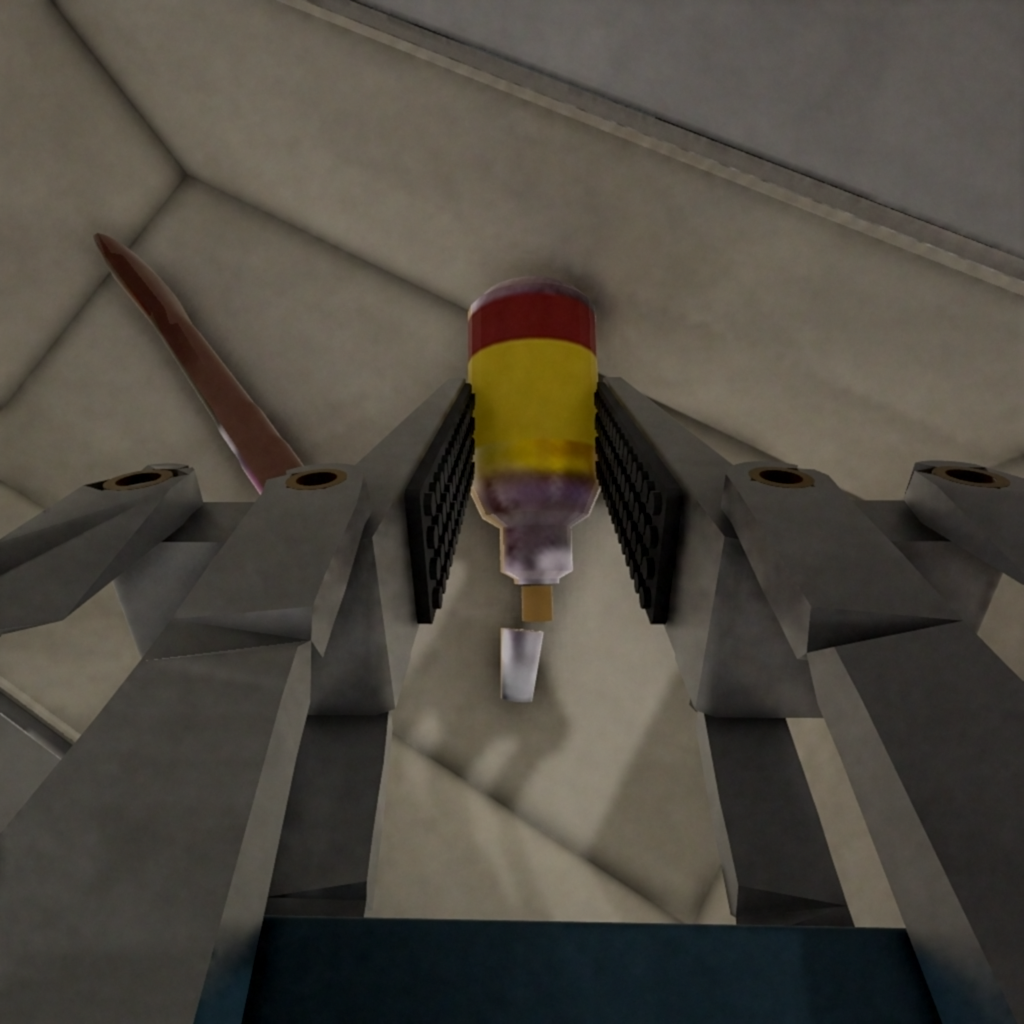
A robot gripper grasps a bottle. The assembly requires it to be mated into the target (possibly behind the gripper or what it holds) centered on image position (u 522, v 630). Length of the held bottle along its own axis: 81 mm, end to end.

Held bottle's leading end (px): (537, 620)
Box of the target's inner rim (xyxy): [504, 628, 539, 632]
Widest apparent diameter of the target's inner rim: 35 px
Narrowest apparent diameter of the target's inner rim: 1 px
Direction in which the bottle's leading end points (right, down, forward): [0.02, 0.99, -0.12]
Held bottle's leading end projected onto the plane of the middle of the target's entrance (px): (536, 632)
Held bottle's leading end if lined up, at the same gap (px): (523, 618)
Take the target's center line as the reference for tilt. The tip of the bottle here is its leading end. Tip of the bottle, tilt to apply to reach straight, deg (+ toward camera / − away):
4°
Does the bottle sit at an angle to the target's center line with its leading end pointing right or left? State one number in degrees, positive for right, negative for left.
6
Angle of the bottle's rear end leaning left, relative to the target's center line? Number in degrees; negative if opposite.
6
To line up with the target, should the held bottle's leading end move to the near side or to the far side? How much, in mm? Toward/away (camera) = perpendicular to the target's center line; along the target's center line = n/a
Can't tell exactly from this view: probably between 15.0 mm to the near side and 10.0 mm to the far side. I'd look again from closer, or from another side.
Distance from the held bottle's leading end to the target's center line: 5.7 mm
